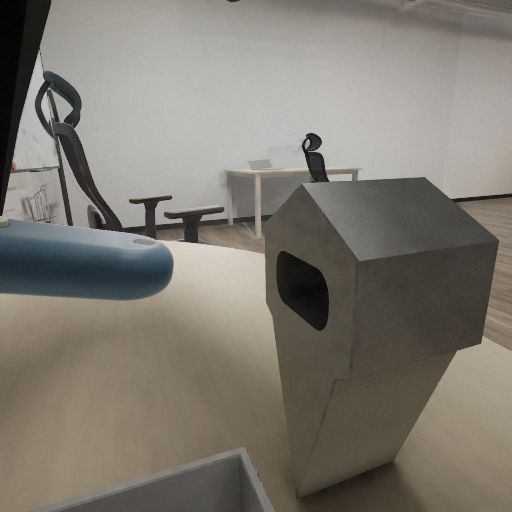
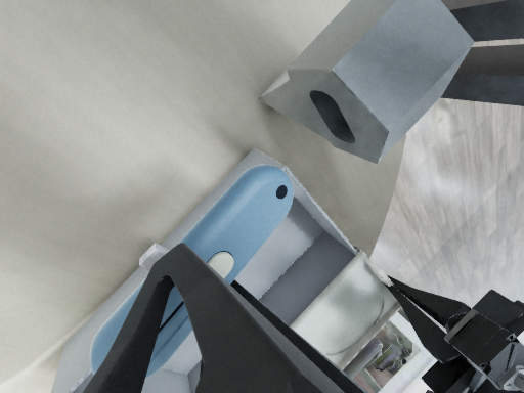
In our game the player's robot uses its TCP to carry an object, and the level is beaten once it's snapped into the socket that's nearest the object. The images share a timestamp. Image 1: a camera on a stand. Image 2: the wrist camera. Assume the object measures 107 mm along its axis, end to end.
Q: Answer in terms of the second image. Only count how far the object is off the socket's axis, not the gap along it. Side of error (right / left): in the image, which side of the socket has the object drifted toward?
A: Right

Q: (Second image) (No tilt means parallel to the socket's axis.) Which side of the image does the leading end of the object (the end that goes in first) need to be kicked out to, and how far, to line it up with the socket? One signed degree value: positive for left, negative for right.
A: -2°

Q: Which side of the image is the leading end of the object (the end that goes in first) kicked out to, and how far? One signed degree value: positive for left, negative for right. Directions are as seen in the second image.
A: 2°

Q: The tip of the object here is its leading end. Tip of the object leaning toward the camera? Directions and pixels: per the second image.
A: No

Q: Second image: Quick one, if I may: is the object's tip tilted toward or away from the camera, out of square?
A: Away

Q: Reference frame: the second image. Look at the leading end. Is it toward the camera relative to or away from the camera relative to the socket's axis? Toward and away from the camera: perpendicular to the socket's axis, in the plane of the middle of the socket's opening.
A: toward

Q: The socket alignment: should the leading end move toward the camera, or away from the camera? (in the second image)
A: away
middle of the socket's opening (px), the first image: (298, 287)
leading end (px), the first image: (173, 268)
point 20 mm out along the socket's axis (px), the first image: (242, 297)
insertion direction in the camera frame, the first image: [0.93, -0.12, 0.34]
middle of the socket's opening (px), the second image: (332, 118)
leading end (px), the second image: (283, 173)
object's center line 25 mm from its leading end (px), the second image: (249, 214)
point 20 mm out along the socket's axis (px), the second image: (306, 146)
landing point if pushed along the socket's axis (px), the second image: (341, 112)
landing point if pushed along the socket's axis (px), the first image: (290, 253)

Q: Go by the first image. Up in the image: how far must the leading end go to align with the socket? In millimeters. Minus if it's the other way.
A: -11.7

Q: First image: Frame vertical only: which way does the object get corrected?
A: Toward the bottom
